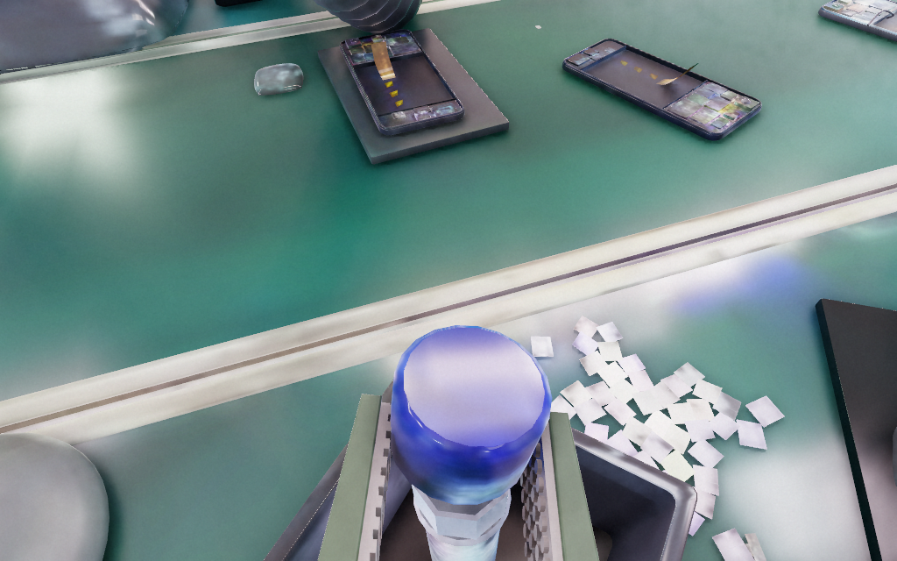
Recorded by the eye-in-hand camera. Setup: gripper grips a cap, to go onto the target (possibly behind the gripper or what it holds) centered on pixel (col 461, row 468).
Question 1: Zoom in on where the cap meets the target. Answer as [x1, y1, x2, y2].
[360, 311, 610, 561]
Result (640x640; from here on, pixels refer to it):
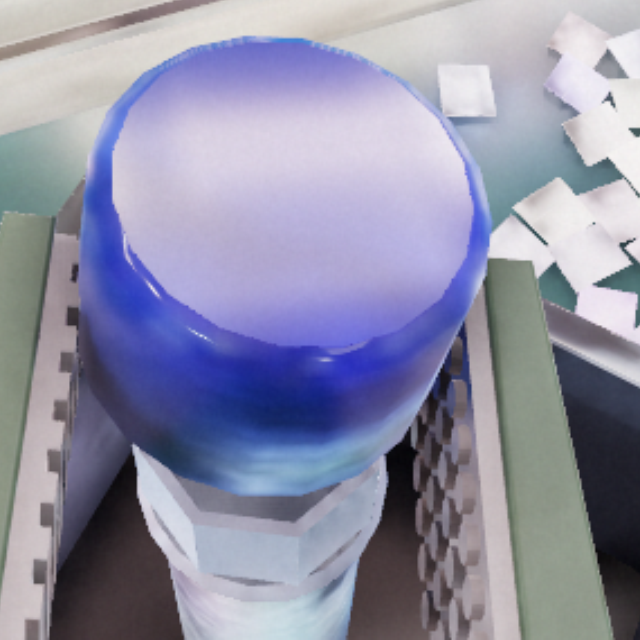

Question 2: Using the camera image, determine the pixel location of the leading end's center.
(256, 314)

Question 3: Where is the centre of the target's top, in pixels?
(260, 403)

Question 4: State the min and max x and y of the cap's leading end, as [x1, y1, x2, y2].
[73, 164, 434, 495]

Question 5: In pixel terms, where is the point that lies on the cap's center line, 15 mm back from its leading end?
(281, 225)

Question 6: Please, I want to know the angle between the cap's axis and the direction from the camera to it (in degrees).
31

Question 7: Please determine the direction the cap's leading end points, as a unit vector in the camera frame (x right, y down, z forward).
[-0.13, 0.71, 0.69]

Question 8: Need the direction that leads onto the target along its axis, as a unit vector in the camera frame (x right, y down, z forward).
[0.03, 0.65, 0.76]

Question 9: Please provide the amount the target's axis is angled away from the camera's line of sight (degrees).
21

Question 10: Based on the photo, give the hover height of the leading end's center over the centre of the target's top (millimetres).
27

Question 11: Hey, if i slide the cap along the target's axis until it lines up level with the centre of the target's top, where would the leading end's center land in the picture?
(258, 420)

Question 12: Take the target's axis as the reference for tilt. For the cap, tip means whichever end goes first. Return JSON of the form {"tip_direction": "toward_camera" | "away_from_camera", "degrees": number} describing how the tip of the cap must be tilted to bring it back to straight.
{"tip_direction": "away_from_camera", "degrees": 5}

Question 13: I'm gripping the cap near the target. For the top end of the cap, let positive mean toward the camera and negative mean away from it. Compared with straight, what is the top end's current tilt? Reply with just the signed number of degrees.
-5

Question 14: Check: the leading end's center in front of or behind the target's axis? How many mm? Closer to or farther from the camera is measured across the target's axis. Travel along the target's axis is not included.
2 mm in front

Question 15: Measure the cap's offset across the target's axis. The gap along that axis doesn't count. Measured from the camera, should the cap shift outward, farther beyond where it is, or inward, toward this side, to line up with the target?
Outward

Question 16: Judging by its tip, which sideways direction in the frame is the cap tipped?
Left

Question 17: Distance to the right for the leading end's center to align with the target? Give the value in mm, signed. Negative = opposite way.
0
